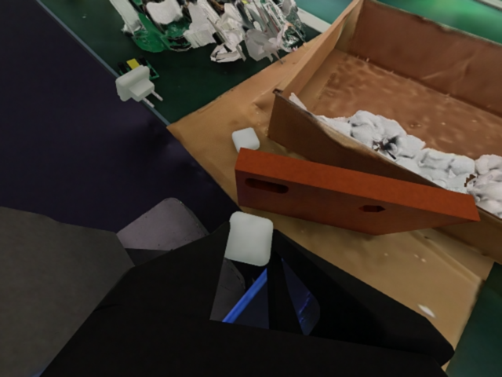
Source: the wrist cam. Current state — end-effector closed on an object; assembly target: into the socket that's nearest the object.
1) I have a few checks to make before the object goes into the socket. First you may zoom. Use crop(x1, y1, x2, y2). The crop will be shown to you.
crop(190, 150, 330, 290)
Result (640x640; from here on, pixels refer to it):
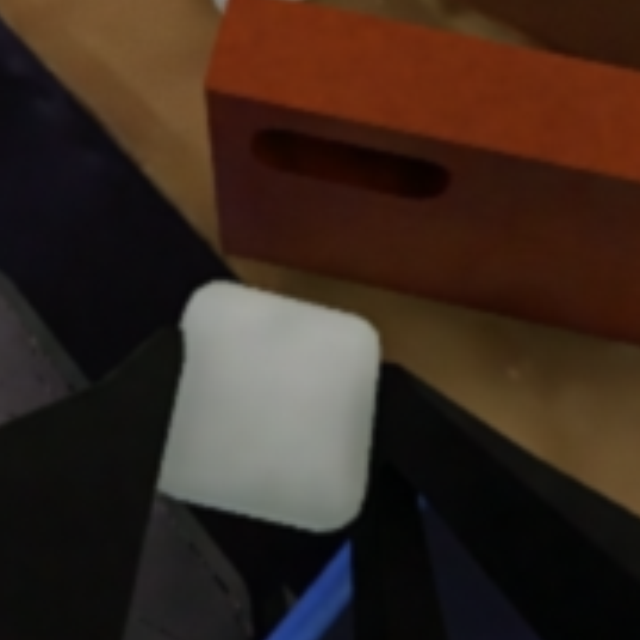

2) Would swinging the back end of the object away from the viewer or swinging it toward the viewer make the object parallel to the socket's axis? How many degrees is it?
Away, 11°

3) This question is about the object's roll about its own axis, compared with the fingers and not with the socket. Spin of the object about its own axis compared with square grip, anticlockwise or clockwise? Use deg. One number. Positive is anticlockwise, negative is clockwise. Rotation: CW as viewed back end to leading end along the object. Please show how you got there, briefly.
Across its leading end, its midline runs from (202, 283) to (367, 326)
Square in the fingers, that would run from (203, 283) to (367, 327)
So it's rolled about 1° anticlockwise
Final answer: 1

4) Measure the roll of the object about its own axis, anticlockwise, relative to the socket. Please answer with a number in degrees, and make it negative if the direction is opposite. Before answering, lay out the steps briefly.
Across its leading end, its midline runs from (202, 283) to (367, 326)
Matched to the socket, that would run from (202, 288) to (371, 322)
So it's rolled about 9° clockwise
Final answer: -9

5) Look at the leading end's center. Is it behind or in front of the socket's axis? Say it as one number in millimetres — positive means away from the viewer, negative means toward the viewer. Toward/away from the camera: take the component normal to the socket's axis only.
3.5

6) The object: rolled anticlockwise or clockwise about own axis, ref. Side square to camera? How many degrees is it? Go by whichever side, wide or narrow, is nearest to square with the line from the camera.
Clockwise, 9°

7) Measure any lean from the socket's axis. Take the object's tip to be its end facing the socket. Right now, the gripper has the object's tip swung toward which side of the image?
Left

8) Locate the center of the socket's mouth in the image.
(348, 165)

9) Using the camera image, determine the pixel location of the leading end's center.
(286, 305)

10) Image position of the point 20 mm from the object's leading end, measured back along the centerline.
(262, 436)

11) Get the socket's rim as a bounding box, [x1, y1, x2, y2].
[250, 128, 451, 199]

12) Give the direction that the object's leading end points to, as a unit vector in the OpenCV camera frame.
[0.17, -0.83, 0.54]

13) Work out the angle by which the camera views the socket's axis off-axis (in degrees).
66°

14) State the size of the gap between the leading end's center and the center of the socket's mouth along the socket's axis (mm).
23.6 mm

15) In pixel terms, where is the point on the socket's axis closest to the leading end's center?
(321, 307)

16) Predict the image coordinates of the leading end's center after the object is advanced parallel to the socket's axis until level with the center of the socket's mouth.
(315, 167)
